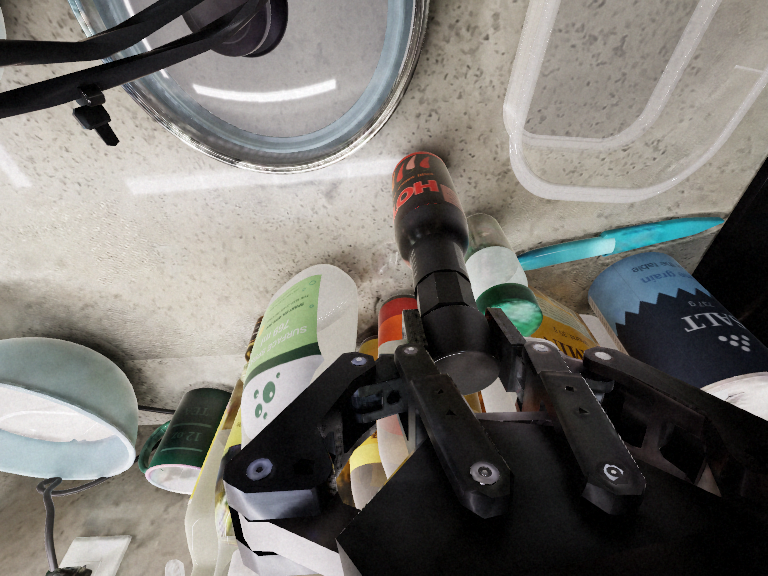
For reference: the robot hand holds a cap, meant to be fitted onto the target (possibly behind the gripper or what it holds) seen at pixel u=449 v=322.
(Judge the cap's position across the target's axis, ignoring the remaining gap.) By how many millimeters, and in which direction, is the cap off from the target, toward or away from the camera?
2 mm away from the camera
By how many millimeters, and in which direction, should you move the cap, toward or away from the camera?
2 mm toward the camera
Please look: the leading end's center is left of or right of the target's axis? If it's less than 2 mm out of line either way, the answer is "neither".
neither
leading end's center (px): (451, 330)
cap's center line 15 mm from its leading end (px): (456, 355)
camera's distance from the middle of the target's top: 17.2 cm
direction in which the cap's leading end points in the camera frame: [-0.02, -0.66, 0.76]
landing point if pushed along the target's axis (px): (449, 325)
